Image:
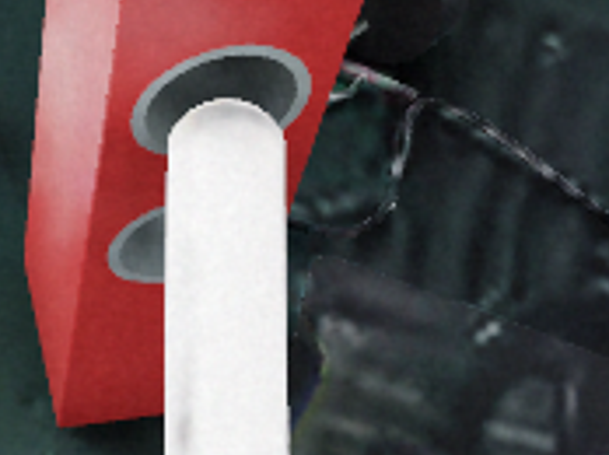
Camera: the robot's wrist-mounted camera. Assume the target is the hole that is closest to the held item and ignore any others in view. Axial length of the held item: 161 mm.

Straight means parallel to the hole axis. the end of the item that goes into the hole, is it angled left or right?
right
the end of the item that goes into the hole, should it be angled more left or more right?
left
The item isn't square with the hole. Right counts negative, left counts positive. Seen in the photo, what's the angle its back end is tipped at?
10.9°
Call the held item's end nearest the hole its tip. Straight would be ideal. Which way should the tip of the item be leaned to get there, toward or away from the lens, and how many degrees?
Toward the lens, 5.9°
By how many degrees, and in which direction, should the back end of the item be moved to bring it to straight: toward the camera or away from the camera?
5.9°, away from the camera
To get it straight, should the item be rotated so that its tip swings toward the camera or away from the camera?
Toward the camera
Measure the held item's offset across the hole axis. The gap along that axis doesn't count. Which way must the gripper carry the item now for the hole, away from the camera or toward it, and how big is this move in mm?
Toward the camera, 1.5 mm.
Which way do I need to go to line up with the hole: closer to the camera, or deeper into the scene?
Closer to the camera.
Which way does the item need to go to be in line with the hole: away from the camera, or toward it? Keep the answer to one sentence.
It needs to go toward the camera.
